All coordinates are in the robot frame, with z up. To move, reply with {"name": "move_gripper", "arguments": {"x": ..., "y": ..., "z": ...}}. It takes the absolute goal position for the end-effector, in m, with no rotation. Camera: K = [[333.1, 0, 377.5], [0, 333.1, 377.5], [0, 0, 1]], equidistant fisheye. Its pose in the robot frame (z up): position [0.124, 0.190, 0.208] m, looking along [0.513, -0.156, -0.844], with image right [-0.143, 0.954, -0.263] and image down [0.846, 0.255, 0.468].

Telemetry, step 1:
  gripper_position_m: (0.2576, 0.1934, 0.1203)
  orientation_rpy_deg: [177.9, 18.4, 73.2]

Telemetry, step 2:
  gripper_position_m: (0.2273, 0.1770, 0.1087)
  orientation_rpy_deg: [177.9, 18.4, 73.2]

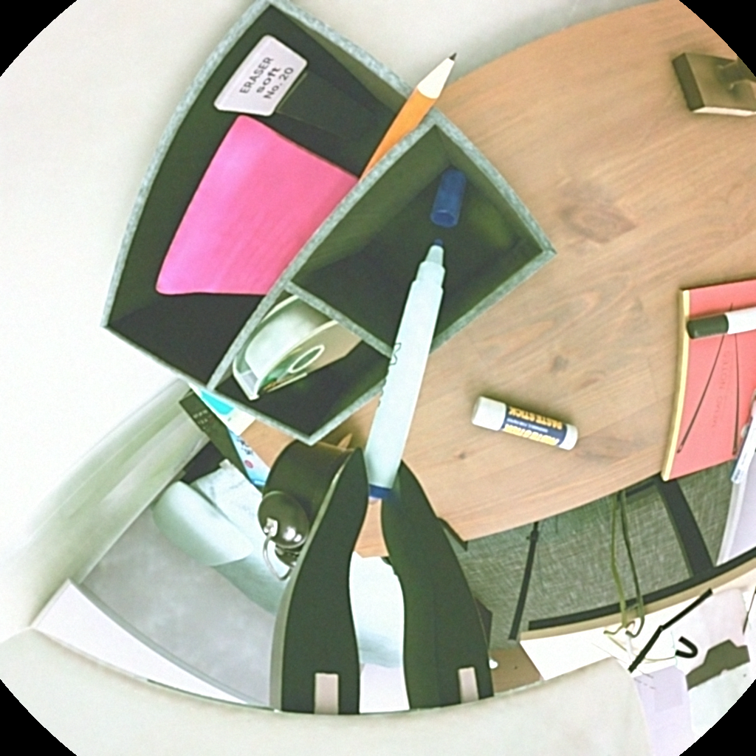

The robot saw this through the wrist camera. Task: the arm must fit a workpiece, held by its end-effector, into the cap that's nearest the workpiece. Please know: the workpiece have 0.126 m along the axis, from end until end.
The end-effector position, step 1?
(0.2576, 0.1934, 0.1203)
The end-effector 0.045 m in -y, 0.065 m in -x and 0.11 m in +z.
{"name": "move_gripper", "arguments": {"x": 0.1623, "y": 0.1320, "z": 0.2187}}
